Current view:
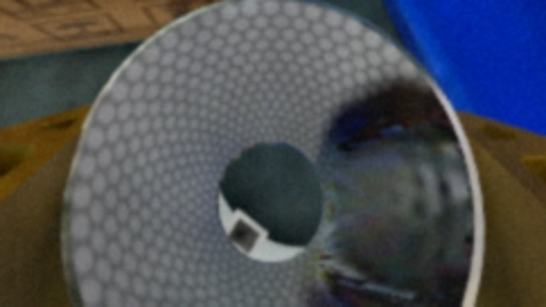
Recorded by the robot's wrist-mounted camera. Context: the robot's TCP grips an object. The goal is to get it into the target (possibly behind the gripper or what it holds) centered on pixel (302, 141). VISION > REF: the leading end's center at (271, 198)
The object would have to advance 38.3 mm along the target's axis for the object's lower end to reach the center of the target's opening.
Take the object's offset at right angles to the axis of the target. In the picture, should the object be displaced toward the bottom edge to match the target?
No

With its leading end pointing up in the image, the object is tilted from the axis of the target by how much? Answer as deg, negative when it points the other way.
-13

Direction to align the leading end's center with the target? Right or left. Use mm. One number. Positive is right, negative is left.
14.2

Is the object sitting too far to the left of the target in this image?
Yes

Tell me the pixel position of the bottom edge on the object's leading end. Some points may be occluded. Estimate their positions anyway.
(271, 271)

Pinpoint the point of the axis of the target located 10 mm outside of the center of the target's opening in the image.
(306, 140)

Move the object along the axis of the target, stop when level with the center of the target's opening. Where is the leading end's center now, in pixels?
(264, 185)
